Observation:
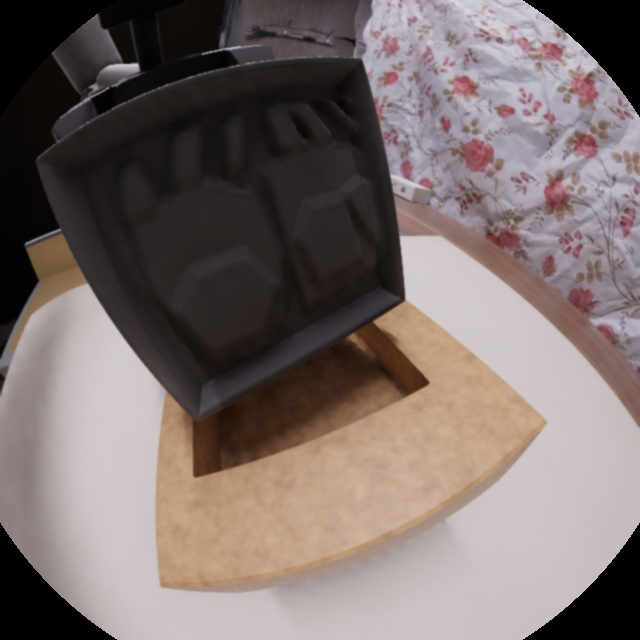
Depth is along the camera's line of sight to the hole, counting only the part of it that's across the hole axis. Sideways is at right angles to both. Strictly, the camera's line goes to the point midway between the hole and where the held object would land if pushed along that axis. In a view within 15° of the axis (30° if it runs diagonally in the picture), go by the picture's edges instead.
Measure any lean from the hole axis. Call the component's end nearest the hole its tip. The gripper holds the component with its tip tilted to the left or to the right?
The tip is tilted to the right.
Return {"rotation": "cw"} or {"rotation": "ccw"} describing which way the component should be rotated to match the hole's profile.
{"rotation": "cw"}
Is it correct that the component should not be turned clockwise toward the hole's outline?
No
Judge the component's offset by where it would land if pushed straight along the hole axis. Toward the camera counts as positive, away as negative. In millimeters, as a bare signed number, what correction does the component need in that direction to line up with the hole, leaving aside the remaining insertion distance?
7.4
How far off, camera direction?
7.4 mm too far from the camera.
